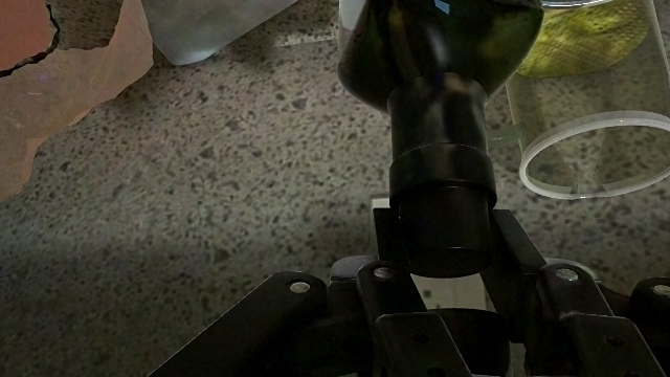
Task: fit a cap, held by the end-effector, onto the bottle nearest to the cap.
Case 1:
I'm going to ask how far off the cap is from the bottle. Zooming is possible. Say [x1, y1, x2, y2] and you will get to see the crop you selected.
[370, 207, 540, 377]
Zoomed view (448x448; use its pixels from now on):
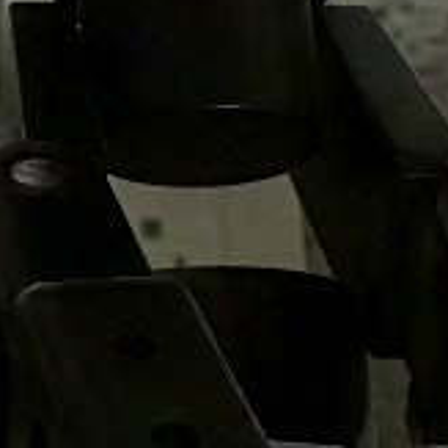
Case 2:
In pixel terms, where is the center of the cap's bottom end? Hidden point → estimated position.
(207, 298)
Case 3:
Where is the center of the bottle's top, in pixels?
(201, 152)
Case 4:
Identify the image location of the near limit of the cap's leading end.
(204, 263)
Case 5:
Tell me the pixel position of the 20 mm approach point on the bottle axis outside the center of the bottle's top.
(213, 349)
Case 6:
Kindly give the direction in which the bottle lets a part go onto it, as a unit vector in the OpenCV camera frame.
[0.03, -0.89, 0.45]
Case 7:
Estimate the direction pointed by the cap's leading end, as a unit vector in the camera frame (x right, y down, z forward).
[0.02, -0.90, 0.43]
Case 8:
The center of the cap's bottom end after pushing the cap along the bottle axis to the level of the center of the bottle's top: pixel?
(199, 169)
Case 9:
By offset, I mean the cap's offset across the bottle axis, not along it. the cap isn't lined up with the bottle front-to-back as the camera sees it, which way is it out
back, away from the camera
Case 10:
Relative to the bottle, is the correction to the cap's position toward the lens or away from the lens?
Toward the lens
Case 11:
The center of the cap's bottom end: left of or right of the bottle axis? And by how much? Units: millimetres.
0 mm
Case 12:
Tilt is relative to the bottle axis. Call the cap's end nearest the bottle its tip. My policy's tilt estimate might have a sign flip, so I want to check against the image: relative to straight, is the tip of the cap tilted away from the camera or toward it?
The tip is tilted toward the camera.
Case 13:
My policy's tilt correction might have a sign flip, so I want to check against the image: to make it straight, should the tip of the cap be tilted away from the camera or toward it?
The tip should be tilted away from the camera.
